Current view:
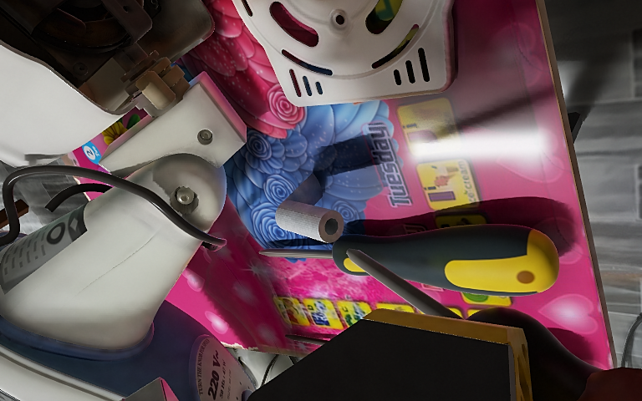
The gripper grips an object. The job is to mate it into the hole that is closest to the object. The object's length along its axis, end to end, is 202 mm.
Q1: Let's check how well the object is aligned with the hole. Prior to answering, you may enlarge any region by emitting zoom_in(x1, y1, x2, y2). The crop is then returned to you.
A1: zoom_in(290, 200, 400, 310)
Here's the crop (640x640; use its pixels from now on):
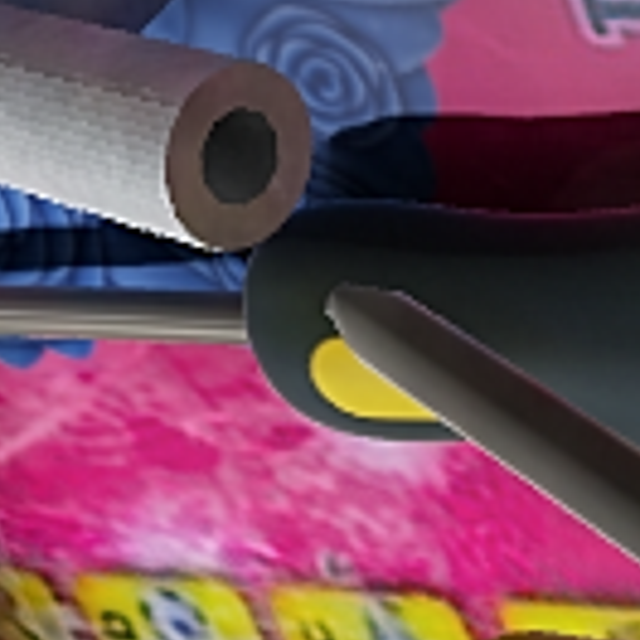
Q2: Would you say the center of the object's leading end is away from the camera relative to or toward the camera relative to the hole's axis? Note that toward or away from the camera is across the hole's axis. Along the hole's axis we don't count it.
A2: Toward
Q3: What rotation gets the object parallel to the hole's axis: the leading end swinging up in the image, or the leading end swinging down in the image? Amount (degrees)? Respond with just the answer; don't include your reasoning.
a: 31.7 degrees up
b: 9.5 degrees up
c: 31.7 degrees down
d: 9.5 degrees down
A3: d
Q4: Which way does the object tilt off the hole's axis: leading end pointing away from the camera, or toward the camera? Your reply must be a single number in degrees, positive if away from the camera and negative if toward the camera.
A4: 9.6
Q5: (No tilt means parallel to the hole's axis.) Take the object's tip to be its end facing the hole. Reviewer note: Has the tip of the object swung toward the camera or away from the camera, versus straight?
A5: The tip has swung 9.6° away from the camera.
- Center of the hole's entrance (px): x=240, y=156
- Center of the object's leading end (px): x=343, y=301
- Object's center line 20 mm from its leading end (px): x=471, y=389
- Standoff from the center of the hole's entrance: 18.7 mm
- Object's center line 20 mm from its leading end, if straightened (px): x=517, y=356
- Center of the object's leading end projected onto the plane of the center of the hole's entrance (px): x=201, y=256
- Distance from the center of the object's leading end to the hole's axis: 9.2 mm
